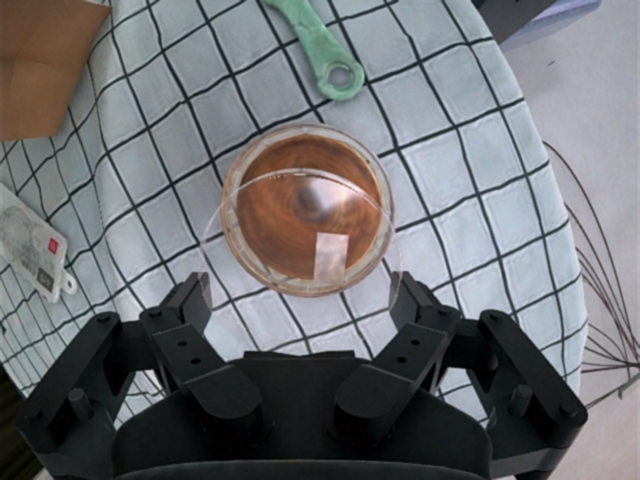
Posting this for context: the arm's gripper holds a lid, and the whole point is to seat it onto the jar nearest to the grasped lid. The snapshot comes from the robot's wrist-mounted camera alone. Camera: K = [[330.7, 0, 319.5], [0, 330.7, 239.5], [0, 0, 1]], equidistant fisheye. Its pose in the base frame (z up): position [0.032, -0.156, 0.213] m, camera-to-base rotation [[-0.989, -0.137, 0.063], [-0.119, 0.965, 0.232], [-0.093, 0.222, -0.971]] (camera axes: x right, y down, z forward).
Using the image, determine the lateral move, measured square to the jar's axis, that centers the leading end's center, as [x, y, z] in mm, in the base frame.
[1.9, -21.8, 0.0]
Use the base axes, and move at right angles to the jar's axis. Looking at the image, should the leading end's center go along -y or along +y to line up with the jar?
-y
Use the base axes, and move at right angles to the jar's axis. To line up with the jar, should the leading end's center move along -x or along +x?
+x
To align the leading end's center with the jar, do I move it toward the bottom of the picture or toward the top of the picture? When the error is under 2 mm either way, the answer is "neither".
up
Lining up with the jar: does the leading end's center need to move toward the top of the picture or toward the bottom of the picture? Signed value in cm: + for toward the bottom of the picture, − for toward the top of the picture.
-2.18
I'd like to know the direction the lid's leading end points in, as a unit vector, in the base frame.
[0.15, -0.10, -0.98]
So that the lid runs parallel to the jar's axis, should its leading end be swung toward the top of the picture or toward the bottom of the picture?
down
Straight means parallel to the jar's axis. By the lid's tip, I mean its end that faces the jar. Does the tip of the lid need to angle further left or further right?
Further right
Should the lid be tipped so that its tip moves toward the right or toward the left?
Its tip should move toward the right.
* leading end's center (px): (300,266)
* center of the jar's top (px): (304,213)
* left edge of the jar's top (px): (219,212)
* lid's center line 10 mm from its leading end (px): (299,276)
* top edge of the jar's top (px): (304,121)
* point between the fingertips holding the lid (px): (300,287)
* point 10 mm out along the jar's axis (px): (301,216)
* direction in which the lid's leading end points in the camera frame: [-0.05, -0.33, 0.94]
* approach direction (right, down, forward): [0.09, -0.22, 0.97]
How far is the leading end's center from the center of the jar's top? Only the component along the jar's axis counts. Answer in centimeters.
Unclear when looking along the axis: roughly 0.60 to 2.20 cm. A side view would help.
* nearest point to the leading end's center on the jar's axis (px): (301,217)
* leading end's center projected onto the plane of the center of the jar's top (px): (303,259)
